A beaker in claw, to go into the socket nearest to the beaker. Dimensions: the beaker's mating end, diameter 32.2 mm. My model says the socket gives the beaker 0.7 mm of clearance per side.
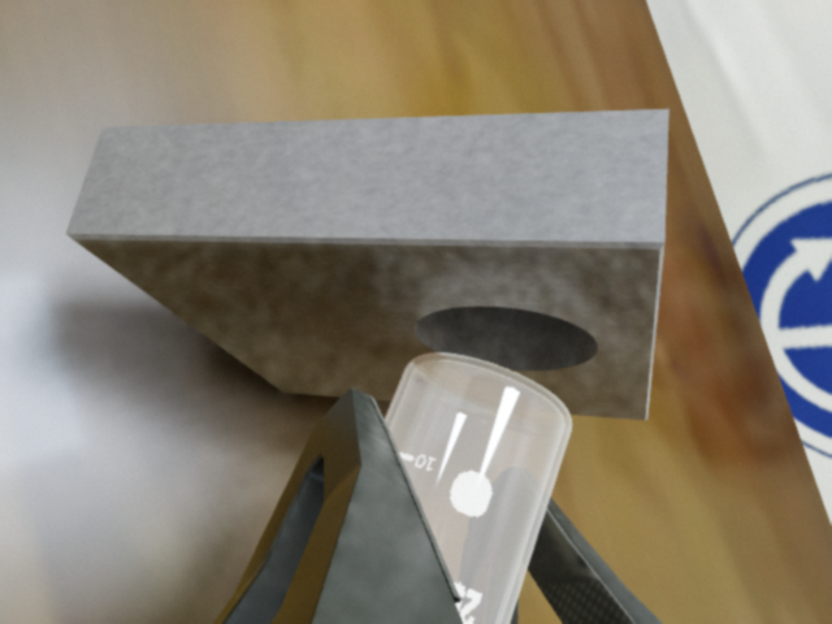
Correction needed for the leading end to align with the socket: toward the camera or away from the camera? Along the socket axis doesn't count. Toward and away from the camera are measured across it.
toward
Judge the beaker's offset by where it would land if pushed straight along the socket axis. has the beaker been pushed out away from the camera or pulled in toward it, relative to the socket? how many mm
pushed out away from the camera, 2.5 mm
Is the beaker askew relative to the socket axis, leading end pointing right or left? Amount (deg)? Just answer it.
13° right
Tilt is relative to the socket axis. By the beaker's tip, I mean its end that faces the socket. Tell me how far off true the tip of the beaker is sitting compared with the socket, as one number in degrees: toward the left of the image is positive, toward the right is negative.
-13°
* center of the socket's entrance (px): (504, 341)
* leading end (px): (492, 384)
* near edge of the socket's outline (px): (508, 307)
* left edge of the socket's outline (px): (414, 331)
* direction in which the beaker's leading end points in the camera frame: [0.36, -0.88, 0.32]
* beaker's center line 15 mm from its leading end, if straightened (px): (483, 465)
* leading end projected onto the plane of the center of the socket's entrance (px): (496, 345)
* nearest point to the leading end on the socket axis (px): (500, 381)
